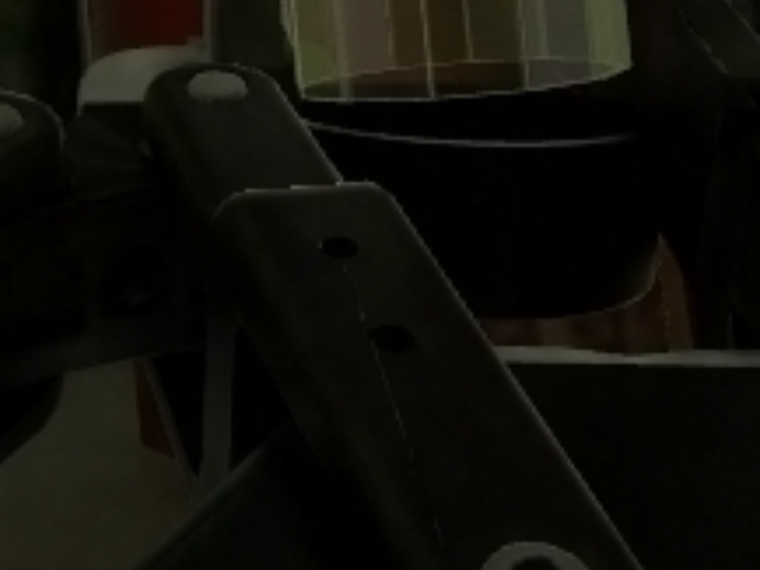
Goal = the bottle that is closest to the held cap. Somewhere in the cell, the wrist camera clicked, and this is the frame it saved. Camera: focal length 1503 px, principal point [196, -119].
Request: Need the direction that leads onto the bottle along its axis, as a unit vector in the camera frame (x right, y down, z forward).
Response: [-0.09, -0.99, 0.04]
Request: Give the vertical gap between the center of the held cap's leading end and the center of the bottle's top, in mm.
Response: 3 mm
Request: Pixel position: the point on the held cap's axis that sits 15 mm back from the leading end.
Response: [453, 255]
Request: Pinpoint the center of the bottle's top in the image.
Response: [452, 78]
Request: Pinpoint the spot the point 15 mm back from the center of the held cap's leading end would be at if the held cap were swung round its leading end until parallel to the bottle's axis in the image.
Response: [472, 256]
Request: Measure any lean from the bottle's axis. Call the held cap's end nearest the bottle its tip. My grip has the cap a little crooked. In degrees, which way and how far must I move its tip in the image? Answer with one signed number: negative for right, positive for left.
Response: 7°
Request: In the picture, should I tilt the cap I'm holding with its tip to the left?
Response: Yes
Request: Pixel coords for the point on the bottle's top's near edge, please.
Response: [454, 98]
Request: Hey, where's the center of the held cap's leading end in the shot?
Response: [457, 108]
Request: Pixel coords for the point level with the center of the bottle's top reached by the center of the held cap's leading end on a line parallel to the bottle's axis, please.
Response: [454, 78]
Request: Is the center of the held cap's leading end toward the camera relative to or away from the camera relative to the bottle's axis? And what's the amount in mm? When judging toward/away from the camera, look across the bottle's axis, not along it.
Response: Can't tell exactly from this view: somewhere between 6 mm toward and 9 mm away. I'd look again from closer, or from another side.
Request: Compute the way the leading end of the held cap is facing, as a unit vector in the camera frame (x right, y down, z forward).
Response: [0.03, -1.00, -0.01]
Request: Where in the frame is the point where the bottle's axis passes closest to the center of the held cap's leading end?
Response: [455, 107]
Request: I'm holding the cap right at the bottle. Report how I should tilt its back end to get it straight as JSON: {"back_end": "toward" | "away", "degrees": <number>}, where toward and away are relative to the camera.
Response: {"back_end": "toward", "degrees": 2}
